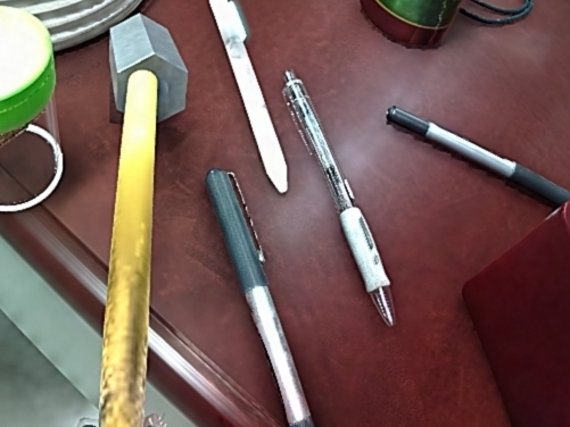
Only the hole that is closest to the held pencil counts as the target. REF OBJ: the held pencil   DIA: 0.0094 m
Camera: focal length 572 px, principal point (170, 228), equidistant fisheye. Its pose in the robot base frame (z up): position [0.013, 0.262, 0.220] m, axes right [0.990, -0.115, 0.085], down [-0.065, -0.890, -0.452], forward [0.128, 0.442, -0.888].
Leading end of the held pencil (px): (142, 82)
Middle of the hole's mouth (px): (152, 91)
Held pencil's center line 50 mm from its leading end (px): (135, 187)
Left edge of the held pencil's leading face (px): (129, 85)
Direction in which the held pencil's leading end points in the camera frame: [0.00, -0.74, 0.68]
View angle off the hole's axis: 24°
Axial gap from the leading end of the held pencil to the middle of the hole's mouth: 2.9 mm
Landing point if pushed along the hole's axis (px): (142, 79)
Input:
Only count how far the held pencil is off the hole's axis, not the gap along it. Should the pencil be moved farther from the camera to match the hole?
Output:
Yes
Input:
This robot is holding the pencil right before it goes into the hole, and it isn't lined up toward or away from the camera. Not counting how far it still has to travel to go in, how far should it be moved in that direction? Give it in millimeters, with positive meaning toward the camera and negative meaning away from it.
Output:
-5.2 mm
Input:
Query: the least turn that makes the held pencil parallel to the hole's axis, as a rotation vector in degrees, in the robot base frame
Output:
[-11, 4, 7]
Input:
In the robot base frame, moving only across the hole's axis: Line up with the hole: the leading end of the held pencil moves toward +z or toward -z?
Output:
-z
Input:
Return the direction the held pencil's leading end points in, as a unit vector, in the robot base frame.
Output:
[0.14, 0.95, -0.27]
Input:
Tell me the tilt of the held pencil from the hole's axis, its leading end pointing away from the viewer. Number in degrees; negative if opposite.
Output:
-9
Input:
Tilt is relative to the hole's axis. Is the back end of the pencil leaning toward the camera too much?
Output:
No
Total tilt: 14°
